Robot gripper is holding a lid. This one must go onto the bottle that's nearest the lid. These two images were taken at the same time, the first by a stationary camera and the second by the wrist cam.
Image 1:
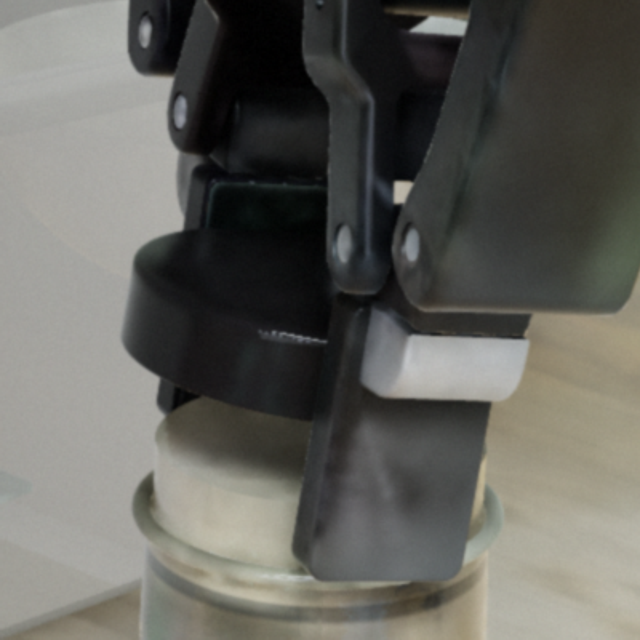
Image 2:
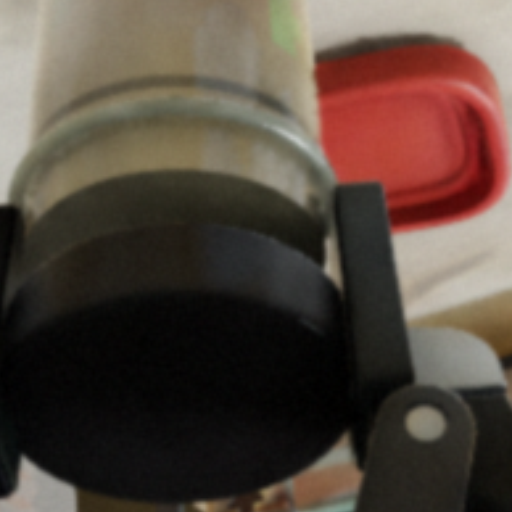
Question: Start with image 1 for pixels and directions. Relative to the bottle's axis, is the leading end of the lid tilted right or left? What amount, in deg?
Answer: left, 7°
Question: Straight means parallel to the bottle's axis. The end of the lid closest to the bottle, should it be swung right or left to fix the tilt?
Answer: It should be swung right.
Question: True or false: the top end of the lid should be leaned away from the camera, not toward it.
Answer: False
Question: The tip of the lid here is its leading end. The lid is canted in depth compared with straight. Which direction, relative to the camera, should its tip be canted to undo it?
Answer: Away from the camera
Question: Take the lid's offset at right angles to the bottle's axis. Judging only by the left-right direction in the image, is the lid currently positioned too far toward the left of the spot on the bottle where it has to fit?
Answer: Yes
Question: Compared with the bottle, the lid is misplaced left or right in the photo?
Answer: Left
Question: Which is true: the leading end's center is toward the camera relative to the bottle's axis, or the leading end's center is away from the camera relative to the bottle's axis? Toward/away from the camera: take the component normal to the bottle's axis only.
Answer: toward
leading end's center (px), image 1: [305, 363]
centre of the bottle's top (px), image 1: [321, 440]
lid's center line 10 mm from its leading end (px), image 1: [317, 293]
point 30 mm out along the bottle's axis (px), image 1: [330, 230]
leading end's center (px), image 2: [179, 342]
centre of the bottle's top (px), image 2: [176, 264]
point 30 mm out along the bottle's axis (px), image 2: [177, 454]
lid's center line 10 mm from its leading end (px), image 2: [179, 400]
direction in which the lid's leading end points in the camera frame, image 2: [-0.06, -0.66, 0.75]
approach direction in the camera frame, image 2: [-0.07, -0.75, 0.65]
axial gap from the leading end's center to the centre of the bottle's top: 12 mm
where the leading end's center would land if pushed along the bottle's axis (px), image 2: [179, 275]
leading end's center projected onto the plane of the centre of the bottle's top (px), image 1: [301, 443]
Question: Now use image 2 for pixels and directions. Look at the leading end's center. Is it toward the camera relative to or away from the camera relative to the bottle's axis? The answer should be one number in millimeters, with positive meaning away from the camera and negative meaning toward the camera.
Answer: +3
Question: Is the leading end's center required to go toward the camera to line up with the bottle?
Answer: yes
